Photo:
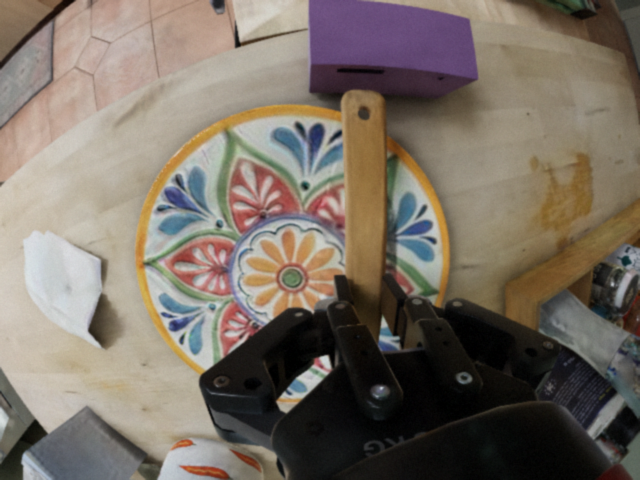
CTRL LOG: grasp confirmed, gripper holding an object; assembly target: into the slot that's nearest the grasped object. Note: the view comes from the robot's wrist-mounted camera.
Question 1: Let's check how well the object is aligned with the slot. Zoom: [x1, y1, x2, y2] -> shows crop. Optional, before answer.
[210, 10, 450, 250]
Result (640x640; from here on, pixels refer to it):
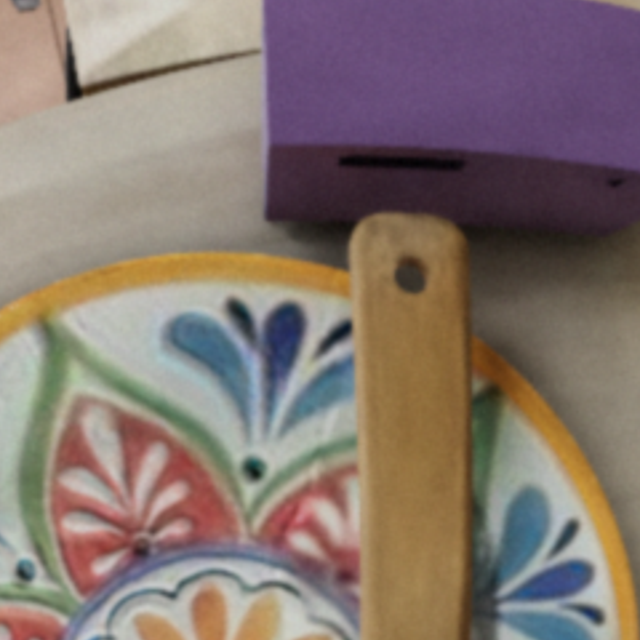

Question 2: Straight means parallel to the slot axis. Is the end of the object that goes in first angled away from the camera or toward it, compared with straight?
away

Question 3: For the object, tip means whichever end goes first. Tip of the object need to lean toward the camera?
Yes

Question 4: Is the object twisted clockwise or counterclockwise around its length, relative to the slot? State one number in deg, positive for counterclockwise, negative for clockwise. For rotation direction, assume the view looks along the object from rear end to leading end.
2

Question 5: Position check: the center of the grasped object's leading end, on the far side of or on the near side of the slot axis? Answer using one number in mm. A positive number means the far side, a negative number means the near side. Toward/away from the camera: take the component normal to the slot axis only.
2.7

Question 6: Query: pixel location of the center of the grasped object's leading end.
(407,218)

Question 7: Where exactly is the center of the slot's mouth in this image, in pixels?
(402,162)

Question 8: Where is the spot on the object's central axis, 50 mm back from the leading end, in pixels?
(412,431)

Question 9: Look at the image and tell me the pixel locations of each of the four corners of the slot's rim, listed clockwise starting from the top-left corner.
(340,155), (468,160), (459,171), (337,166)

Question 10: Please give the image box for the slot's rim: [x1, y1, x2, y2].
[337, 155, 468, 171]

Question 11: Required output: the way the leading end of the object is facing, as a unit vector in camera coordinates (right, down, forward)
[0.00, -0.99, -0.10]

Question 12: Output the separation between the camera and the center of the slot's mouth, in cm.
18.0 cm

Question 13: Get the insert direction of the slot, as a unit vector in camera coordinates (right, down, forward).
[-0.03, -0.97, -0.24]

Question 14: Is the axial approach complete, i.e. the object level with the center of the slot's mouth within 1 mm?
No

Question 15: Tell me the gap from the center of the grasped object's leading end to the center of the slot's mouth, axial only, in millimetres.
13.0 mm

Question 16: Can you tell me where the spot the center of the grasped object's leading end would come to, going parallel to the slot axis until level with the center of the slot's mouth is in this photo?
(404,166)

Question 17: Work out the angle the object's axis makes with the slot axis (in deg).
8°
